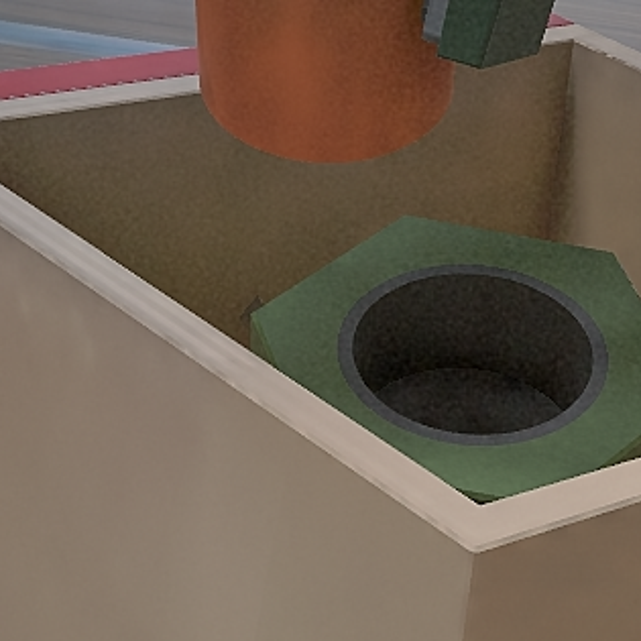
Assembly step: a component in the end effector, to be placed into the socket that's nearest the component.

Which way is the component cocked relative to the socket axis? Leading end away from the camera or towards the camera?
Away

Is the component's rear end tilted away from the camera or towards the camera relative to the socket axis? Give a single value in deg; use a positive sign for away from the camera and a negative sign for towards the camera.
-4

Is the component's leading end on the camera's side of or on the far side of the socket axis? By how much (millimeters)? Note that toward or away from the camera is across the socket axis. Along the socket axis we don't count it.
Far side, 6 mm

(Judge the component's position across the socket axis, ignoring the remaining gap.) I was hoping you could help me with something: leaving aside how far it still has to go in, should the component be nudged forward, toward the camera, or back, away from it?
forward

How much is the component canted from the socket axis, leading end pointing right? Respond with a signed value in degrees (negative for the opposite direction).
1
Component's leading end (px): (327,79)
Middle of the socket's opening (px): (473,351)
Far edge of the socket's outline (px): (475,273)
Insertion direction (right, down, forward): [-0.09, 0.71, 0.70]
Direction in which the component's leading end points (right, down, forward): [-0.07, 0.65, 0.75]
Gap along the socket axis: 32 mm
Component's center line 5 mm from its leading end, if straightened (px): (328,40)
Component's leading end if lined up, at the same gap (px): (494,124)
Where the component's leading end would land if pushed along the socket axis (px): (320,307)
